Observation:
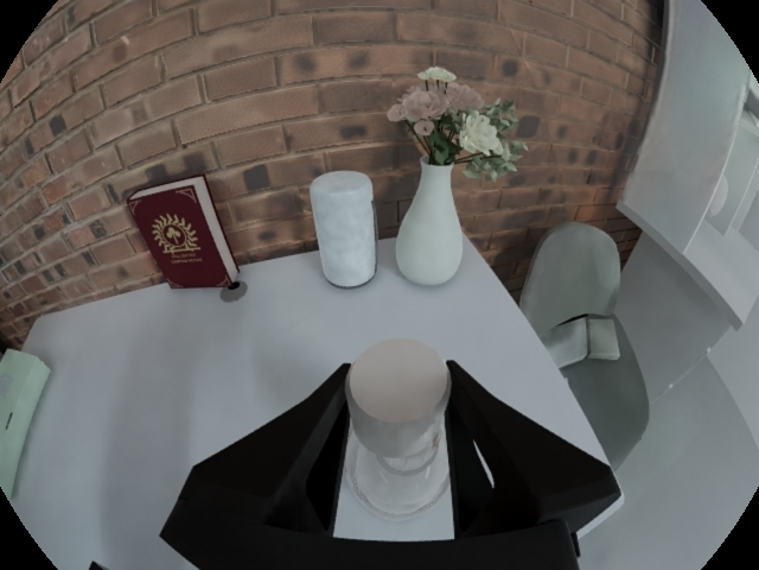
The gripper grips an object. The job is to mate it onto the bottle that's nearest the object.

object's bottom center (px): (396, 415)
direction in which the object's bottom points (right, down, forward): [0.03, 0.77, 0.63]
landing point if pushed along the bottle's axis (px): (395, 435)
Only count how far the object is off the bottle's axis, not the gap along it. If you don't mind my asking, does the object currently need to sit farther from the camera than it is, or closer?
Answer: farther
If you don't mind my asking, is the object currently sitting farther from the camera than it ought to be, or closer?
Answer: closer
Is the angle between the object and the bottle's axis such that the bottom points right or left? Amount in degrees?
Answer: right, 1°
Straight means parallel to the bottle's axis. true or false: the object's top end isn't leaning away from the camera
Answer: false
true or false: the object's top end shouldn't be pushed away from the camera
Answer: true
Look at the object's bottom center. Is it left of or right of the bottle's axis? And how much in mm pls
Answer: left, 6.9 mm
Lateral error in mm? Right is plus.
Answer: -6.9 mm
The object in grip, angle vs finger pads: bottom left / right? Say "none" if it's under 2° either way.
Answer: none
